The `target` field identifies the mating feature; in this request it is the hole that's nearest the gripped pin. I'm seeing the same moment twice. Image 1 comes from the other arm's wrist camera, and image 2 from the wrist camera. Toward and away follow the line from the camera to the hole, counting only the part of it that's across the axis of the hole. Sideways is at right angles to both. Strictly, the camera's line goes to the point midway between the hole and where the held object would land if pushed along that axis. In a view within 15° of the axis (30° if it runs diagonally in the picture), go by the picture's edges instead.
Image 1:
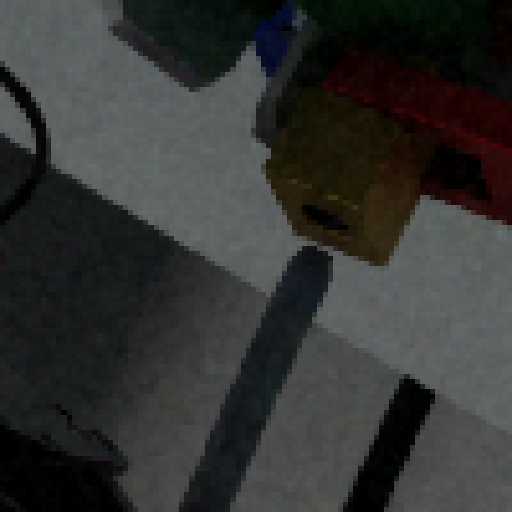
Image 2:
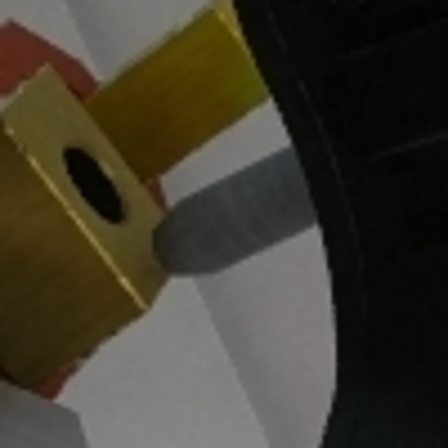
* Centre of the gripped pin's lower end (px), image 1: (319, 250)
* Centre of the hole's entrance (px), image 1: (324, 220)
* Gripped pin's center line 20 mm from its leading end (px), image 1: (268, 360)
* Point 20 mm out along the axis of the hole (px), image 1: (269, 329)
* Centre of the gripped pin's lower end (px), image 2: (162, 253)
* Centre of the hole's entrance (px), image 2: (96, 183)
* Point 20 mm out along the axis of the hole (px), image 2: (254, 69)
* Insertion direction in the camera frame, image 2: [-0.79, 0.58, 0.21]
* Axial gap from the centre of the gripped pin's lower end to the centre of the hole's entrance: 1.9 mm
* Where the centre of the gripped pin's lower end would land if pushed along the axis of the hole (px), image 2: (148, 263)
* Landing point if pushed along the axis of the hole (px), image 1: (324, 240)

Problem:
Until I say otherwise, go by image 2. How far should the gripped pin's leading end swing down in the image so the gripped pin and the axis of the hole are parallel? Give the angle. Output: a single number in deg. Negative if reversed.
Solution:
+9

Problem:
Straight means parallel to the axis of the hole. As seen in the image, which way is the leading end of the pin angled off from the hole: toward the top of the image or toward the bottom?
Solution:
top

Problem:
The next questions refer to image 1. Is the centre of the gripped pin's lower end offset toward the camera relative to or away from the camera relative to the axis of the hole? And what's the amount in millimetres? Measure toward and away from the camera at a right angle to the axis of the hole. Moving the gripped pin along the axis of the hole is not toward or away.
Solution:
9.2 mm away

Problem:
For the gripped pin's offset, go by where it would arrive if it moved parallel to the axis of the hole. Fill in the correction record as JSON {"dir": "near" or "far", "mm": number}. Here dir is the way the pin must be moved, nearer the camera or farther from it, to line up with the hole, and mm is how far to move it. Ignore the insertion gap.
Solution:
{"dir": "near", "mm": 9.2}
